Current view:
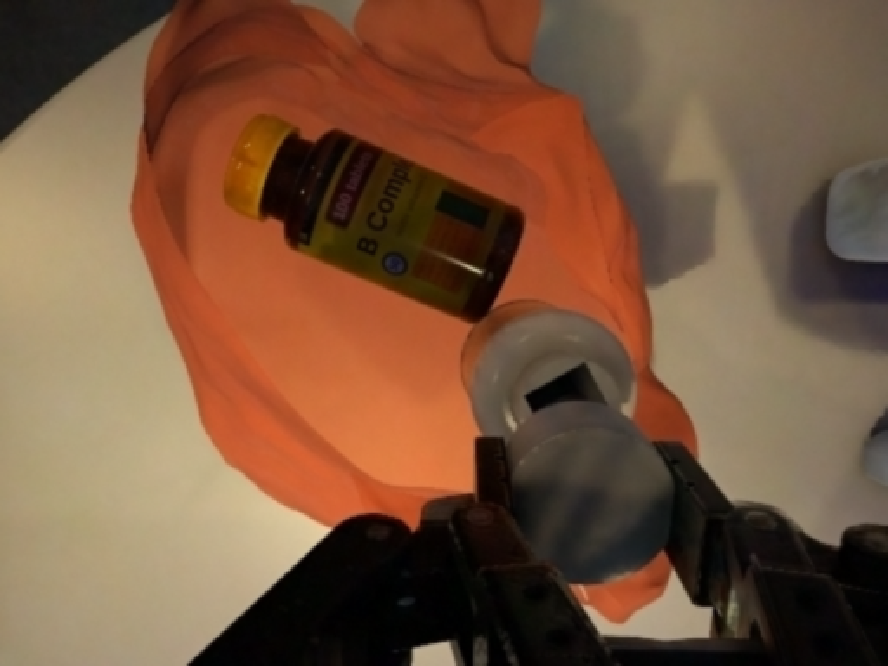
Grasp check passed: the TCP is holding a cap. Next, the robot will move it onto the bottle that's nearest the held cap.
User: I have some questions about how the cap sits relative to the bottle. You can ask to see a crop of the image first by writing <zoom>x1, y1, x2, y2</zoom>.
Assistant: <zoom>390, 280, 700, 590</zoom>
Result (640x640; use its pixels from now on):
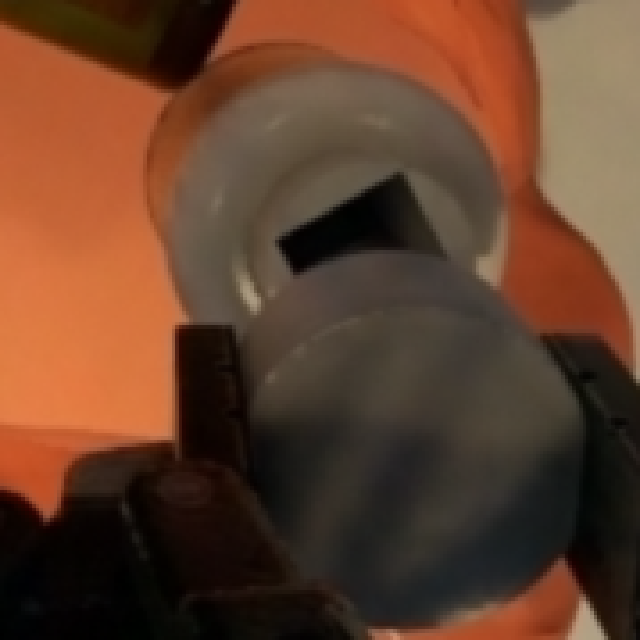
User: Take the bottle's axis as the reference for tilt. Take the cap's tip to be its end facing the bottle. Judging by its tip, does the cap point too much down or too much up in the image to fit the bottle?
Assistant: up
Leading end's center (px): x=383, y=397
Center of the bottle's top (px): x=372, y=267
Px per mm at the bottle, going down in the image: 6.7
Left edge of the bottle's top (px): x=265, y=268
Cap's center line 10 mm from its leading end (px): x=397, y=437
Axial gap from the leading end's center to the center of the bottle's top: 33.9 mm
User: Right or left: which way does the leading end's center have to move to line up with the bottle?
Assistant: Right
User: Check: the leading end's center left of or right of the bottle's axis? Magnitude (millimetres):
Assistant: 6.1 mm left
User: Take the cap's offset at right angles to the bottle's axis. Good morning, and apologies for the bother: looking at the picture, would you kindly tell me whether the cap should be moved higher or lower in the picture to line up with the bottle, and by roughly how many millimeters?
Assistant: Higher, by 8.6 mm
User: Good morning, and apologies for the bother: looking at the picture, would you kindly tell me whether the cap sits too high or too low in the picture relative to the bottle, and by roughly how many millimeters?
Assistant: Too low, by 8.6 mm
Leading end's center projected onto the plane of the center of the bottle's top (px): x=329, y=325
